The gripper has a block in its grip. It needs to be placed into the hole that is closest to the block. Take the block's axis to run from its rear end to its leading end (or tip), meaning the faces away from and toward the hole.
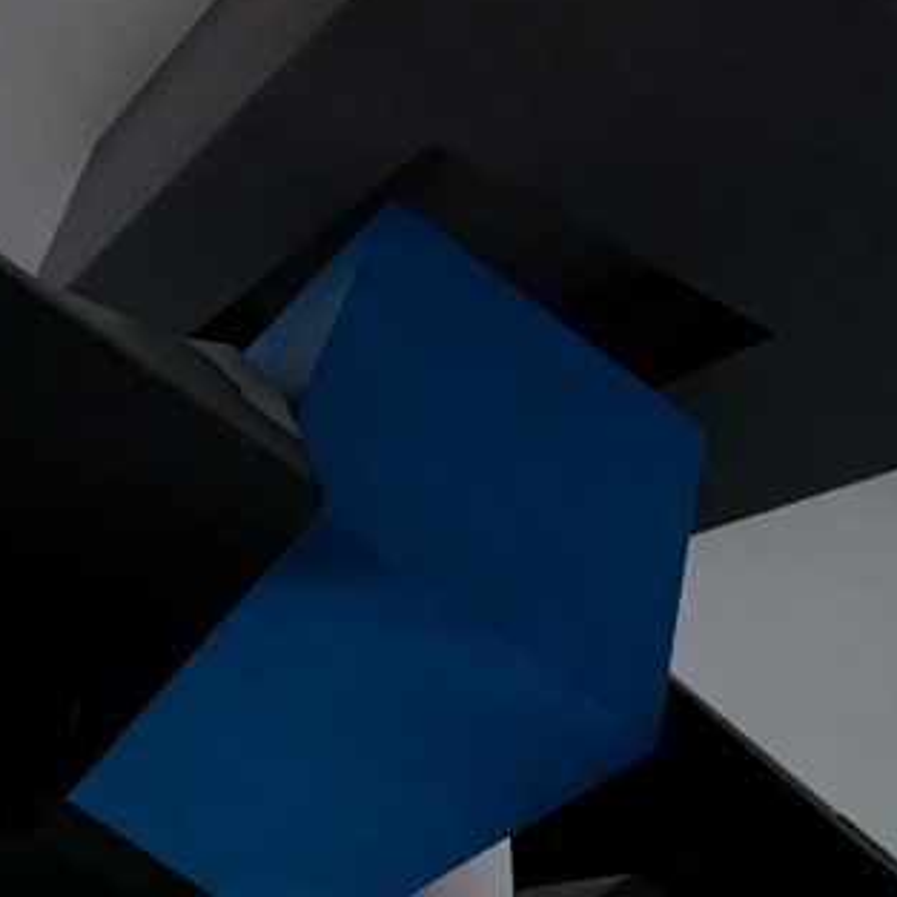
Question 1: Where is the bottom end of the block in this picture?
x=333, y=508
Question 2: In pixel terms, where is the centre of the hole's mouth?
x=409, y=360
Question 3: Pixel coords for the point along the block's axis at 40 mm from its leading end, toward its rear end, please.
x=219, y=800
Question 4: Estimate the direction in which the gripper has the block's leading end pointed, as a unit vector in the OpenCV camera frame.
[0.29, -0.56, 0.78]
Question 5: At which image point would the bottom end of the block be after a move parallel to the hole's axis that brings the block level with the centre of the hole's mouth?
x=380, y=358
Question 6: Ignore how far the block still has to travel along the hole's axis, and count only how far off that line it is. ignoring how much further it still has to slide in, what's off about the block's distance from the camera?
it's too far
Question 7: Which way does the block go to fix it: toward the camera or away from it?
Toward the camera, 2.0 mm.
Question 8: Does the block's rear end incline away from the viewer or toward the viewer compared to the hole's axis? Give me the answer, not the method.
toward
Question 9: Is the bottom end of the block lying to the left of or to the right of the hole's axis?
left
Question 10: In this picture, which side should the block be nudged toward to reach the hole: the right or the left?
It should be nudged toward the right.
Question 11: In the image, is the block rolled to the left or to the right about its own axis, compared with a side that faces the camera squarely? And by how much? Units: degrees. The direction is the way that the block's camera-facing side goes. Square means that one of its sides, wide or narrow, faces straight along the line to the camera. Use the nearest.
right, 19°
